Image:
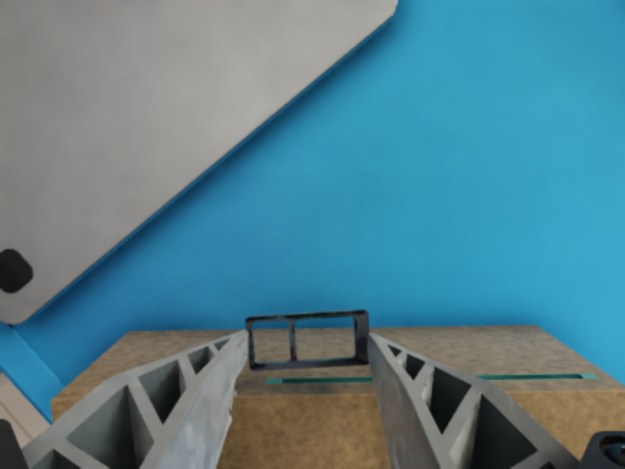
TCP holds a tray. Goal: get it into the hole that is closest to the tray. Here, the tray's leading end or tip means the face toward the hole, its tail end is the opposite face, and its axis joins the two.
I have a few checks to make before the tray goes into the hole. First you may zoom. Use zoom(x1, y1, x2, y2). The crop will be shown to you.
zoom(100, 89, 480, 469)
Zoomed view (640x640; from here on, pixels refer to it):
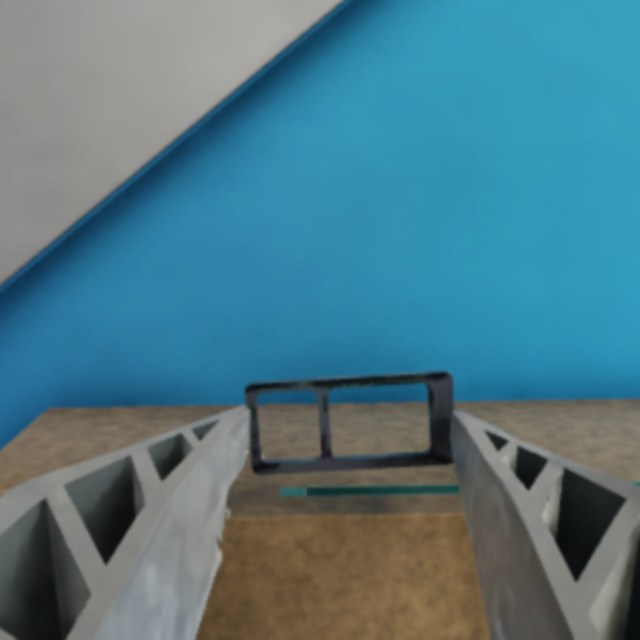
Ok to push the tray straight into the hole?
No. Roll the tray 5.5° clockwise, as seen from its tail end. Shift the tray 8.0 mm to the right and 6.5 mm away from the viewer. Then guide it straight in.
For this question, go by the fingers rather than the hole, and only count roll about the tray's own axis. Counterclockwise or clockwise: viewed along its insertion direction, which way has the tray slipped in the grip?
It has slipped counterclockwise in the grip.
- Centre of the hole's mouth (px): (406, 489)
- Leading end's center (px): (354, 468)
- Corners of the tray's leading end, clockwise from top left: (252, 471), (453, 461), (455, 464), (252, 475)
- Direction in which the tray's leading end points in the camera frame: [0.01, 0.99, 0.12]
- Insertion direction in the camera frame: [0.02, 0.99, 0.14]
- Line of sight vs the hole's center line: 64.7°
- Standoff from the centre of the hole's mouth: 6.5 mm
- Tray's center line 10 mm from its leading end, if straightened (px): (353, 404)
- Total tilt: 0.8°
